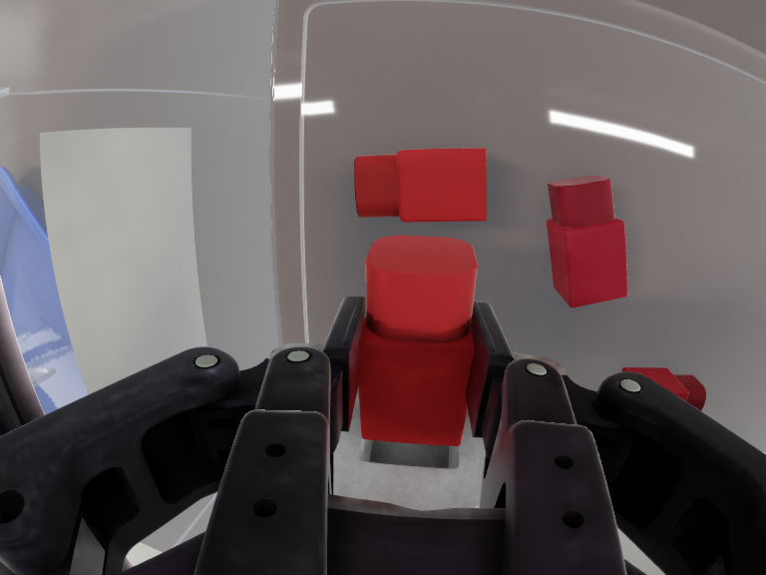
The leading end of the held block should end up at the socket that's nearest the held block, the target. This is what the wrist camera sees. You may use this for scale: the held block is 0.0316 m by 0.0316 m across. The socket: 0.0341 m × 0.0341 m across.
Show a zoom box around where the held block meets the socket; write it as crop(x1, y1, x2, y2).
crop(250, 170, 630, 550)
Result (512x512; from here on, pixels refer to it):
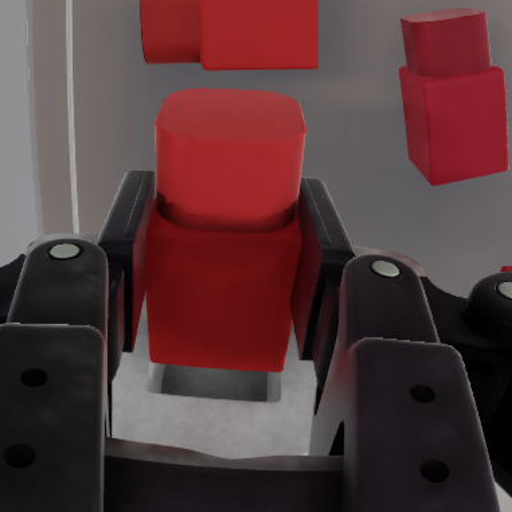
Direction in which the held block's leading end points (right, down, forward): [0.00, 0.90, 0.44]
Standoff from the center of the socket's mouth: 9 mm
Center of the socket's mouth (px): (218, 342)
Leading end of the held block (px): (220, 323)
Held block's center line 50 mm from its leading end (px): (230, 143)
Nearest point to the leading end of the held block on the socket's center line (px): (219, 324)
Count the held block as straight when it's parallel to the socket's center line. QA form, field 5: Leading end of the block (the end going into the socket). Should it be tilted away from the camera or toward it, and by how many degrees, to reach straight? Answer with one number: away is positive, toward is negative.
12.8°
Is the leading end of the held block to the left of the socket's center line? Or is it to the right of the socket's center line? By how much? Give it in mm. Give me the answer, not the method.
0 mm
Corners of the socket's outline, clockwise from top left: (163, 287), (281, 295), (280, 402), (144, 391)
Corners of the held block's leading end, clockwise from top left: (168, 280), (280, 287), (283, 373), (148, 363)
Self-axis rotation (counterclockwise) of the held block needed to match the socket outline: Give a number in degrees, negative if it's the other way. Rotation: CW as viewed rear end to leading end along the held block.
+0.2
